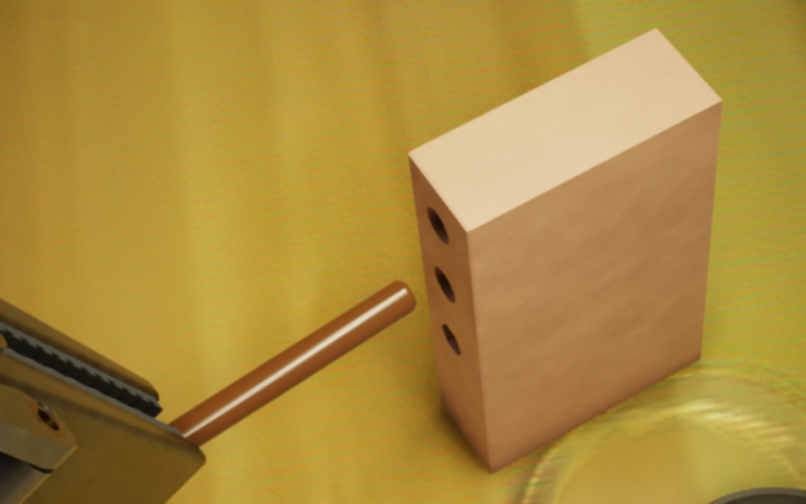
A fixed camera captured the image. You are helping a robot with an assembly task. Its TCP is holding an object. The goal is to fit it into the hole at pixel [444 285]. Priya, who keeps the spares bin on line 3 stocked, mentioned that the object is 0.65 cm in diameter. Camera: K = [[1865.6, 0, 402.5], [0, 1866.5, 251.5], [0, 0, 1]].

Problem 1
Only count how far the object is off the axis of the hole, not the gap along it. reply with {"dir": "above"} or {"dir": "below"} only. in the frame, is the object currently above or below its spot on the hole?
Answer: {"dir": "above"}
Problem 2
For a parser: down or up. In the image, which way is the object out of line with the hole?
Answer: up
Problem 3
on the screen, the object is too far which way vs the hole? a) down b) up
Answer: b
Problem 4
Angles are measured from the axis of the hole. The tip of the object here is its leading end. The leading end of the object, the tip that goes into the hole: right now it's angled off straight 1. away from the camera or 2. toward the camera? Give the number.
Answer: 1
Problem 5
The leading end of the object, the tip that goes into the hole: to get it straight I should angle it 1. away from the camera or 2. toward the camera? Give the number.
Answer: 2
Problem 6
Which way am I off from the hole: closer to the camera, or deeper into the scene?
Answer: Closer to the camera.
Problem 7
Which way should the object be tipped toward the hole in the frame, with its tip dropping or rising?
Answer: dropping
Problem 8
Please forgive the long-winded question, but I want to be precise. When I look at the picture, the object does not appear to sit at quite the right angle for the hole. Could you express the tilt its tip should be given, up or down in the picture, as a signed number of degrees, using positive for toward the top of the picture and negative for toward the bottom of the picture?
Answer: -5°
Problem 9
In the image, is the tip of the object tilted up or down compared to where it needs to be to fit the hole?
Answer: up
